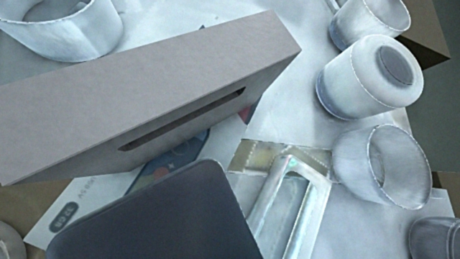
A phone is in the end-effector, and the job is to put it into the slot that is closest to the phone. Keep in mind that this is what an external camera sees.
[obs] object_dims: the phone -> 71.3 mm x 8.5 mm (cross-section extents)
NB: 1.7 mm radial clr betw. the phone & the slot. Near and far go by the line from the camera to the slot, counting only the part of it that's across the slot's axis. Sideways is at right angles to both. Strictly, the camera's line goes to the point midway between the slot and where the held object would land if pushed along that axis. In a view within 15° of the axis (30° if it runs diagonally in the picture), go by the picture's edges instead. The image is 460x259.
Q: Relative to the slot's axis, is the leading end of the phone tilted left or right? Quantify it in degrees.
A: right, 4°

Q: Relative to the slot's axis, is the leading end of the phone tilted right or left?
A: right

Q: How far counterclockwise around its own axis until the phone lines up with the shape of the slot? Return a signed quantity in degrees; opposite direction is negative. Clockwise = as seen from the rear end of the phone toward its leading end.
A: 0

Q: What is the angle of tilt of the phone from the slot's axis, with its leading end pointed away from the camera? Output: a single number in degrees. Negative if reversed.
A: -9

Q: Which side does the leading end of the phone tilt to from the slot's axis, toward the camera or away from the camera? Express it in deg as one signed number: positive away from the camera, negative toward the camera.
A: -9

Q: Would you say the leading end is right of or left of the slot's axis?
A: left
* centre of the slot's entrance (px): [192, 116]
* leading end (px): [144, 186]
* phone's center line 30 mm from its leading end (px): [172, 245]
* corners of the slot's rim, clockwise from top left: [114, 149], [247, 85], [241, 94], [128, 151]
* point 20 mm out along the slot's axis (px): [210, 146]
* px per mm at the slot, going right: 1.8
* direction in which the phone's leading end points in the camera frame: [-0.41, -0.91, -0.02]
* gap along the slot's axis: 20.5 mm
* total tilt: 10°
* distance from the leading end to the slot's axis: 35.2 mm
